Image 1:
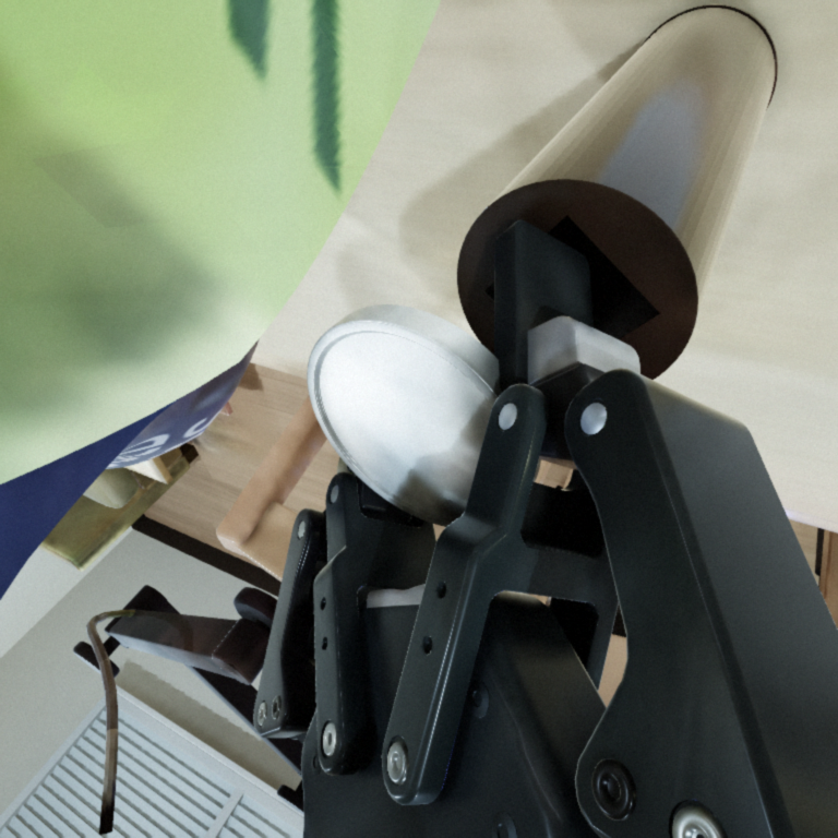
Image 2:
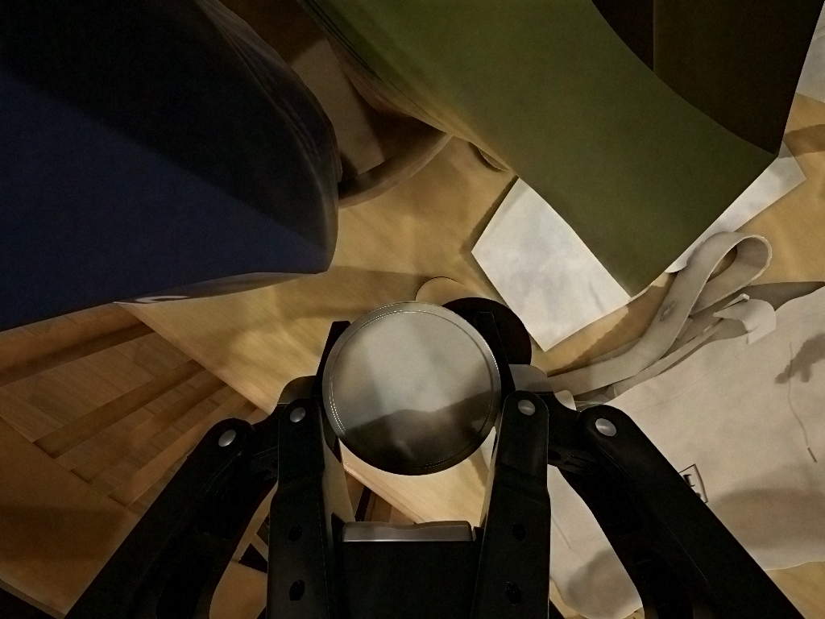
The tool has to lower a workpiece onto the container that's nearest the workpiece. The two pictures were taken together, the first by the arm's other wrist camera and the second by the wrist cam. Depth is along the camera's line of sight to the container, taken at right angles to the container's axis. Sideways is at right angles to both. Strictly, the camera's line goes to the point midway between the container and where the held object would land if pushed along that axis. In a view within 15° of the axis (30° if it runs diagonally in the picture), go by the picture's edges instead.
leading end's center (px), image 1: (424, 416)
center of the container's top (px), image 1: (565, 301)
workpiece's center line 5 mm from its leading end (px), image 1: (412, 430)
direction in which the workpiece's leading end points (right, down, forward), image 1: [0.53, -0.59, 0.62]
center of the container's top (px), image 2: (471, 356)
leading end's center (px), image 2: (411, 383)
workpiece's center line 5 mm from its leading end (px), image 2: (410, 389)
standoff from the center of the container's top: 3.1 cm
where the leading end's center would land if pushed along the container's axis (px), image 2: (413, 352)
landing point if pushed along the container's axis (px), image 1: (480, 340)
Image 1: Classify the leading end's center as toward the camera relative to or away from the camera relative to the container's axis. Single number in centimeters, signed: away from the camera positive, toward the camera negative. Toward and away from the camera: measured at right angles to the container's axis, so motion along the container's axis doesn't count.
2.4
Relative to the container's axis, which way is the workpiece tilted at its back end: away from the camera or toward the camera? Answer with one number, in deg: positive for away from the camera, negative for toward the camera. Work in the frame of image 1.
-1
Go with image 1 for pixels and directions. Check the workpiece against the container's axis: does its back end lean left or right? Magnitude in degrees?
left, 4°
